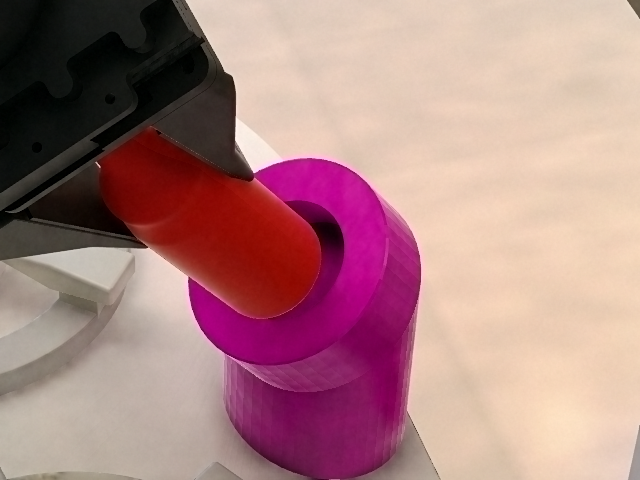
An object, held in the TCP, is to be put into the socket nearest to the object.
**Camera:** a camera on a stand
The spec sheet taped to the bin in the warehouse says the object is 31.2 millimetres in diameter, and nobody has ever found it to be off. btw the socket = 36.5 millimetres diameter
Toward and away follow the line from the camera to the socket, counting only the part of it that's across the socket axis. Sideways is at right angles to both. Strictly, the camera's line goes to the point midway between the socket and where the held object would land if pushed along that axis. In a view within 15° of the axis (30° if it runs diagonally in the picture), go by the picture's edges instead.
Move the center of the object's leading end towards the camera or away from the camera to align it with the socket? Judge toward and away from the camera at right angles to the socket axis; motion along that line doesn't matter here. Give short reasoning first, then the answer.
Leading end at (272, 267), socket at (285, 259)
Gap along the axis ≈ 19.3 mm
Pushed straight in, it lands at (303, 292)
Its miss has a component of 34.6 px towards the camera
Scale that way ≈ 2.92 px/mm
Offset = 34.6 / 2.92 = 11.8 mm
So: away
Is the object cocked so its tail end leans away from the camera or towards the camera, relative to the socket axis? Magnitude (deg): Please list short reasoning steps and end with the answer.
If it were straight, the object would be seen about 35° from end-on
It's seen about 35° from end-on
Its tail end leans 35 - 35 = 0°
So: 0°
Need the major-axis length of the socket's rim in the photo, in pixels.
129 px
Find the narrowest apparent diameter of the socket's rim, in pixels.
105 px
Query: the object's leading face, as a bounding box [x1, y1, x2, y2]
[222, 214, 323, 320]
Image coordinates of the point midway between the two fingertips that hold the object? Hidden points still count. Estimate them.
(186, 195)
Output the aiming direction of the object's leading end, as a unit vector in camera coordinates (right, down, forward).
[0.44, 0.37, 0.82]
